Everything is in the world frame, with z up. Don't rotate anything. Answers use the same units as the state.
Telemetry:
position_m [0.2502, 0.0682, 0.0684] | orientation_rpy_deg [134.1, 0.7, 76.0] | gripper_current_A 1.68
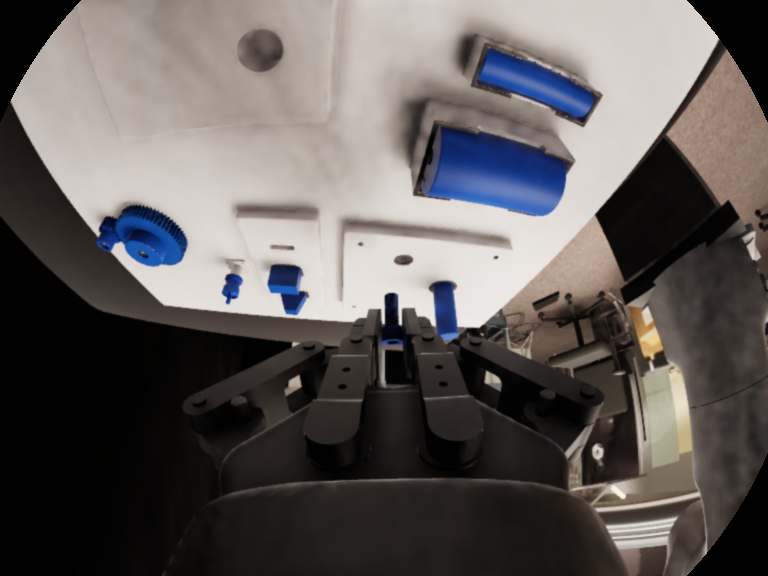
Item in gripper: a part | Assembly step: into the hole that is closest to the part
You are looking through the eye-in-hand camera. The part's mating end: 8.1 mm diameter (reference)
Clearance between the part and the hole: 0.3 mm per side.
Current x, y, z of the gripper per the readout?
[0.2502, 0.0682, 0.0684]
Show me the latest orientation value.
[134.1, 0.7, 76.0]
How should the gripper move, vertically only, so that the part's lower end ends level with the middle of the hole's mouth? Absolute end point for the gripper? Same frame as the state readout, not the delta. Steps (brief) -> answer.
Now at [0.2502, 0.0682, 0.0684]
Move by [0.0000, 0.0000, -0.0295]
x: 0.2502 + 0.0000 = 0.2502
y: 0.0682 + 0.0000 = 0.0682
z: 0.0684 - 0.0295 = 0.0389
=> [0.2502, 0.0682, 0.0389]
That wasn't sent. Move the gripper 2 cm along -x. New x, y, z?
[0.2302, 0.0682, 0.0684]
